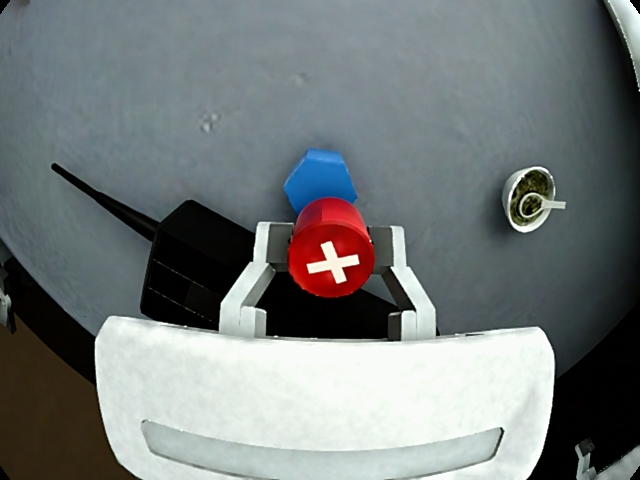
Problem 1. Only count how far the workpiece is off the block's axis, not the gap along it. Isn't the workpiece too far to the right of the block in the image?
Yes
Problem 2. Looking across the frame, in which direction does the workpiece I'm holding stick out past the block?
To the right.
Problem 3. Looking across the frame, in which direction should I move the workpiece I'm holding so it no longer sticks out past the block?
To the left.
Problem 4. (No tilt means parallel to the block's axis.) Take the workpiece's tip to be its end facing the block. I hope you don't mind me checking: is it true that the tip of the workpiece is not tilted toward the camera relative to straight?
Yes
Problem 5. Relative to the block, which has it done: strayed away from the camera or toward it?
away
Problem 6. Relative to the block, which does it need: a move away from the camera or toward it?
toward
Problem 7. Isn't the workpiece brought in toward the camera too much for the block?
No
